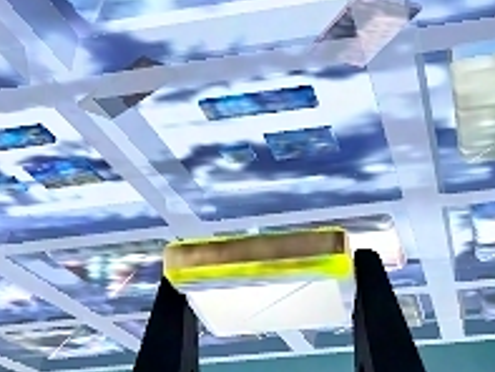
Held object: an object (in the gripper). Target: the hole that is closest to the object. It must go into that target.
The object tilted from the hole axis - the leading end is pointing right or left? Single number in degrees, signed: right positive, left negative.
-1

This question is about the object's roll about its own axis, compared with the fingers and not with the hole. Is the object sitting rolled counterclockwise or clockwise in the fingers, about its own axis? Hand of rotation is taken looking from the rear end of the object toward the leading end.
Counterclockwise

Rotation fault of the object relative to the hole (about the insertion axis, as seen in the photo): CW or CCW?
CW

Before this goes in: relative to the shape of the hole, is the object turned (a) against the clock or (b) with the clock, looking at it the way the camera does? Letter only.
b

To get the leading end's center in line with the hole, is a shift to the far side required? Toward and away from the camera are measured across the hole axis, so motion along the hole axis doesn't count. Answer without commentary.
No

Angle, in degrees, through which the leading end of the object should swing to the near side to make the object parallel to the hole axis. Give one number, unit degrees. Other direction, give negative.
2

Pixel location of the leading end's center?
(271, 271)

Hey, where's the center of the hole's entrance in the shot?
(269, 155)

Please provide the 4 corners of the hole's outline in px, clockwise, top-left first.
(93, 98), (365, 60), (403, 199), (202, 222)

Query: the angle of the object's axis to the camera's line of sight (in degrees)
70

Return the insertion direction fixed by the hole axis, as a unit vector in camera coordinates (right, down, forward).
[-0.04, -0.94, 0.34]

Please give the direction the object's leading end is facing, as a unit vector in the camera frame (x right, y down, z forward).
[-0.05, -0.93, 0.37]

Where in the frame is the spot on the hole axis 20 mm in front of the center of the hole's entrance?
(272, 280)

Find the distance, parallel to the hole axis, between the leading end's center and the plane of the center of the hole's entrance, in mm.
15.8 mm

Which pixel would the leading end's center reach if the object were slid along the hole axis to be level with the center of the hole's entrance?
(268, 178)

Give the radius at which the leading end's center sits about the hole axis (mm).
8.4
